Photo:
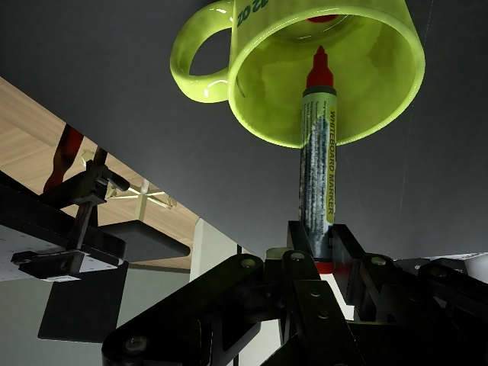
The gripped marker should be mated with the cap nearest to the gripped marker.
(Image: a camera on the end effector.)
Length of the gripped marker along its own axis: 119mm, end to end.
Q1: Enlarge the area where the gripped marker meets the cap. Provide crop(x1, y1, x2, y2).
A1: crop(250, 0, 400, 150)
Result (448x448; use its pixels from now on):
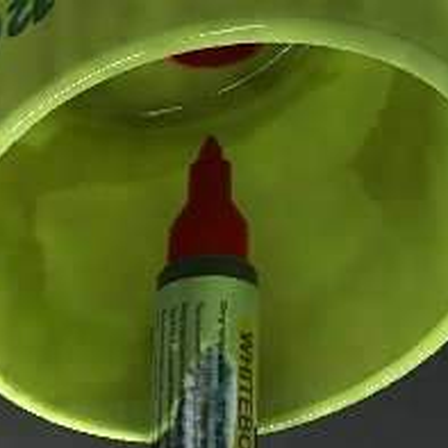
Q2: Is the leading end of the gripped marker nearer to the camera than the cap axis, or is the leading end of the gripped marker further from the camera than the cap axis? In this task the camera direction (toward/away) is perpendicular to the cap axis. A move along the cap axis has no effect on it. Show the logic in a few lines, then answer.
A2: Leading end at (210, 136), cap at (212, 47)
Gap along the axis ≈ 13.6 mm
Pushed straight in, it lands at (212, 59)
Its miss has a component of 12.2 px further from the camera
Scale that way ≈ 2.56 px/mm
Offset = 12.2 / 2.56 = 4.8 mm
Answer: Further
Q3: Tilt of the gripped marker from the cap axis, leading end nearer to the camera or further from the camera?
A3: Further
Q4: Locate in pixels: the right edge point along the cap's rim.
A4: (257, 43)
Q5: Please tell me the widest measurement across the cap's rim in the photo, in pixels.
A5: 89
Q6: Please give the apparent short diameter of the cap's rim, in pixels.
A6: 39
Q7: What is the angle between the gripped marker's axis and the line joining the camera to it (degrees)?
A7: 59
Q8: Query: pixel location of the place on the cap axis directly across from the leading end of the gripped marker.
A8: (210, 125)
